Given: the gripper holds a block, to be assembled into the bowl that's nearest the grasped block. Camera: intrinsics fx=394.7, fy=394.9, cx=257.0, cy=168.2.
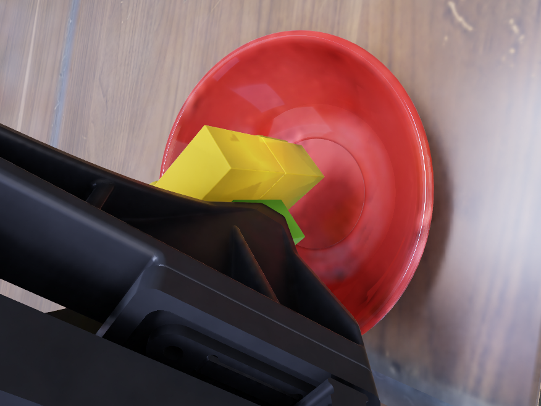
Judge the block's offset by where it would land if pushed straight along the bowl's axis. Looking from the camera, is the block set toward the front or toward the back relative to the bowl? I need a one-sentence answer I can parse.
It is set toward the front.
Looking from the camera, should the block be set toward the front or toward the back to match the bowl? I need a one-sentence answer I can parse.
It should be set toward the back.
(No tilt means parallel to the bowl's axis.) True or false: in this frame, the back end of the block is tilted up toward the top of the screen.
False
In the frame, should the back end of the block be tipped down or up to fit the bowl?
up
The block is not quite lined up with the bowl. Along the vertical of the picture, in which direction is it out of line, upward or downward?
Downward
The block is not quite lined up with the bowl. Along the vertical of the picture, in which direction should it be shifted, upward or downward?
Upward
